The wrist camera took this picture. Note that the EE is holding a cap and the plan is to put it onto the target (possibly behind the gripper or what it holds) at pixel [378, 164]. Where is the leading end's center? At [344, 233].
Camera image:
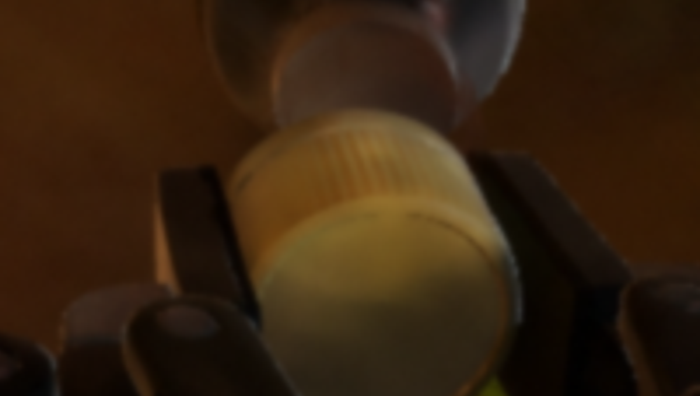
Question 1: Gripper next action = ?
Swing the cap's rear end 9° left, pivoting on its leading end. Shift the cap 4.8 mm right and 1.5 mm to the near side. Then push it straight on.
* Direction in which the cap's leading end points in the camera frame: [-0.02, -0.44, 0.90]
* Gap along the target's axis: 14.4 mm
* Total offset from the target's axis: 5.0 mm
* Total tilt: 9°
